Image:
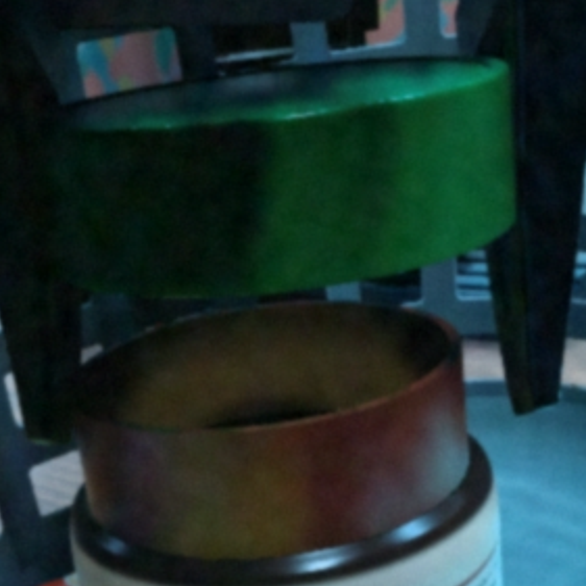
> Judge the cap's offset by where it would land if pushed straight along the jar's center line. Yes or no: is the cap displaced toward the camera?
No
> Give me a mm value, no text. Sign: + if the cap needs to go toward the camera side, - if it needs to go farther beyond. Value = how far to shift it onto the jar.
2.9
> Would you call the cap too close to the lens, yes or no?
No
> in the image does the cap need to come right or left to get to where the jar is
left
